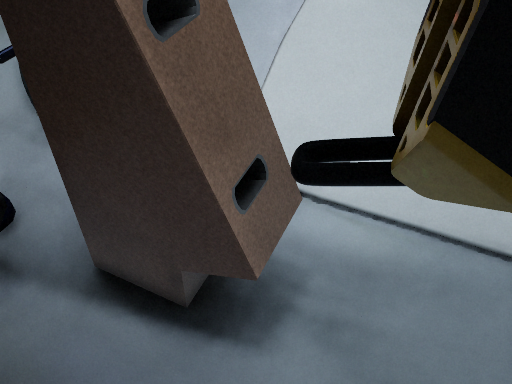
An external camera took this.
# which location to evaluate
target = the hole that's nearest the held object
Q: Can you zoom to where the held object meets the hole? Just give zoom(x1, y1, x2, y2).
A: zoom(220, 70, 450, 300)
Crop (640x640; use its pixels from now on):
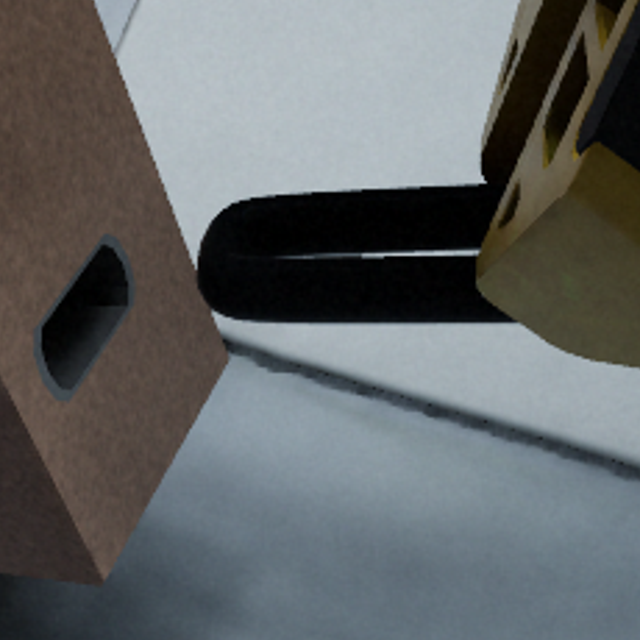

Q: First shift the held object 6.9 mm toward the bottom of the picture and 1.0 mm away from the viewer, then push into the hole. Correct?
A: Not yet. Tilt the held object's tail end 16° toward the viewer, pivoting on its leading end. Then make that move, and guide it straight in.

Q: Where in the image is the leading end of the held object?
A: [198, 260]

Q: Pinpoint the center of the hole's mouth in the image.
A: [87, 316]

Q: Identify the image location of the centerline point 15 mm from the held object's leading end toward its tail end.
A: [320, 257]

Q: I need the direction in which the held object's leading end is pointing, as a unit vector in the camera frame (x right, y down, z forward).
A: [-0.96, 0.01, 0.29]

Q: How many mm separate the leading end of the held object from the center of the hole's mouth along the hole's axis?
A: 17.5 mm

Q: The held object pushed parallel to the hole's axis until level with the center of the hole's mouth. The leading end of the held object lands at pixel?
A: [82, 263]

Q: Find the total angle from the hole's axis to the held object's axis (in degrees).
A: 16
